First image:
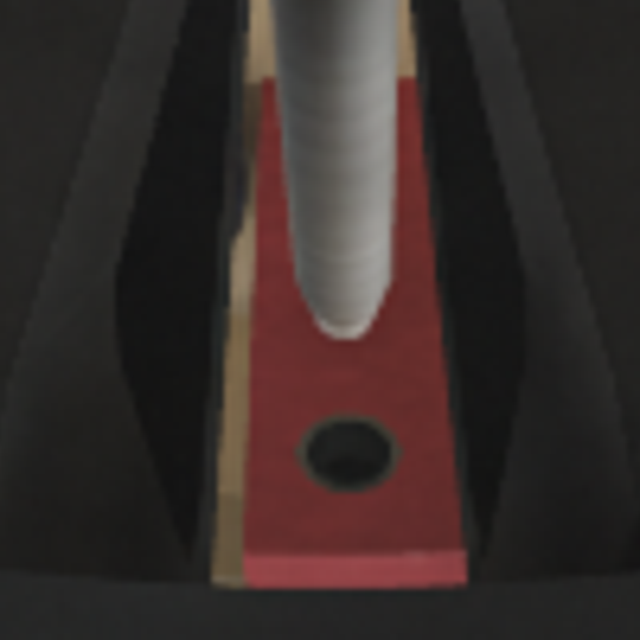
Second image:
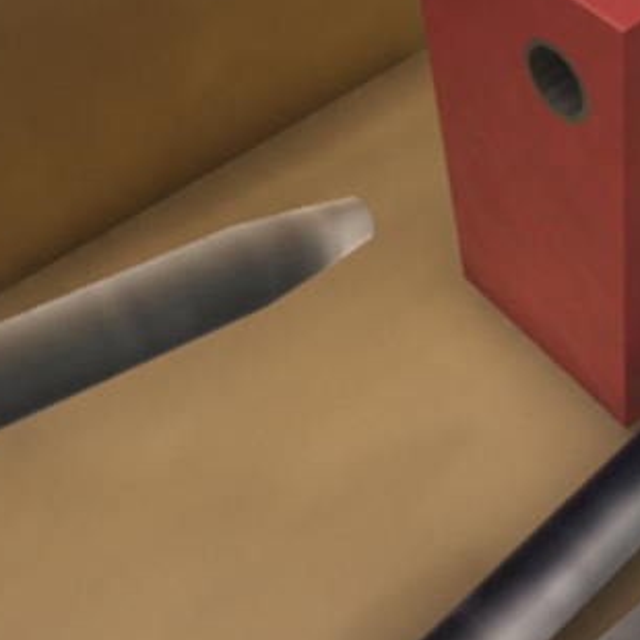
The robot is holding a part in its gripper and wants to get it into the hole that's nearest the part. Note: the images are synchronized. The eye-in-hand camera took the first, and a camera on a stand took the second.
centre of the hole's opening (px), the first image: [348, 452]
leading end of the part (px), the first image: [344, 319]
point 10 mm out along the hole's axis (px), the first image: [346, 420]
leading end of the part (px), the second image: [360, 217]
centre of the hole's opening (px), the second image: [555, 81]
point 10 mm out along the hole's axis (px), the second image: [499, 117]
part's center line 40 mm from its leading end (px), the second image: [67, 345]
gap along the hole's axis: 33 mm
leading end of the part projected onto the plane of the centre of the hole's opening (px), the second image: [555, 92]
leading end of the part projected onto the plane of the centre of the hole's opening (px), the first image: [350, 439]
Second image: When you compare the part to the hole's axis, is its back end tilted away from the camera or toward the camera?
toward
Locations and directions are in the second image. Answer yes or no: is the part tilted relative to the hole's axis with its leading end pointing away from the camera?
yes
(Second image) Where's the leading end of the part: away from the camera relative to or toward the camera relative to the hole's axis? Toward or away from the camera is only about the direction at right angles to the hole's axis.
away
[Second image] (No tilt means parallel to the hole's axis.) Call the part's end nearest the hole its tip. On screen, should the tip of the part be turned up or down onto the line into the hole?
up
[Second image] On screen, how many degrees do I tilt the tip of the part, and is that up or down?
8°, up
